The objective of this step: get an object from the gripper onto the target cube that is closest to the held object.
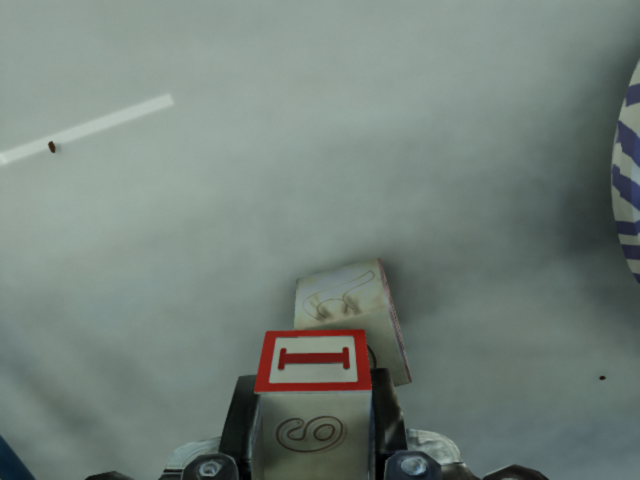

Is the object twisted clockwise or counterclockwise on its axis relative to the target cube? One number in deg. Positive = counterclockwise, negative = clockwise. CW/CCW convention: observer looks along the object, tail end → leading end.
-17
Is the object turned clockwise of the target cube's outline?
Yes.
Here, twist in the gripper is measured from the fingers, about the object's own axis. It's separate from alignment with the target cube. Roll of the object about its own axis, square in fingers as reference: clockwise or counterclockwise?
clockwise
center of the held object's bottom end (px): (315, 372)
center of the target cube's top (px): (354, 358)
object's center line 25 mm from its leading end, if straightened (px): (315, 433)
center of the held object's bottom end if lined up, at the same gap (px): (355, 363)
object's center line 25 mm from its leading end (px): (314, 428)
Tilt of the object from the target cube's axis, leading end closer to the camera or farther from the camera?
farther
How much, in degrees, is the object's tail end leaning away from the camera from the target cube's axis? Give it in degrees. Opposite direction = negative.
-5
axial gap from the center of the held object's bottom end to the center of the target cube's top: 2 mm
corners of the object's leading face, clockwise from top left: (265, 328), (364, 328), (361, 413), (268, 413)
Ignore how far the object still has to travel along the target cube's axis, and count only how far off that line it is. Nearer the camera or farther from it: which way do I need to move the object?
Nearer the camera.
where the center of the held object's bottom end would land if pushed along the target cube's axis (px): (315, 367)
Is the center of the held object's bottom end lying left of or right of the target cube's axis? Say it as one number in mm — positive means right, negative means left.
-12
